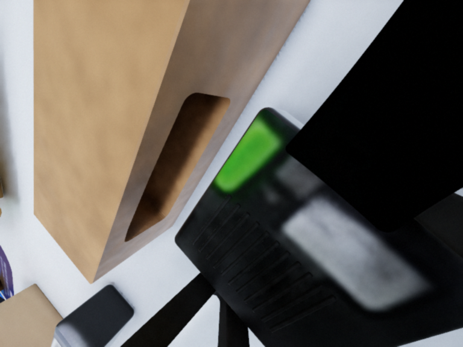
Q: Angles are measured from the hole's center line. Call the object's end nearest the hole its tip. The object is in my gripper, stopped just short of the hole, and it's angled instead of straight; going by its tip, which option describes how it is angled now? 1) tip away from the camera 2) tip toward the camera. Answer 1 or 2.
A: 1
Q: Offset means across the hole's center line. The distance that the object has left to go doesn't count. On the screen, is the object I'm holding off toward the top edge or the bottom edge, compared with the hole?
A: top
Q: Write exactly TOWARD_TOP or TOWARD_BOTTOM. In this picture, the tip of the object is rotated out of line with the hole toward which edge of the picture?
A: TOWARD_TOP
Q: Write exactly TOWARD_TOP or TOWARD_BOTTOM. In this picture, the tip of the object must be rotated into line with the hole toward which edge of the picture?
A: TOWARD_BOTTOM
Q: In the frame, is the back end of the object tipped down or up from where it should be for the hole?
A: down
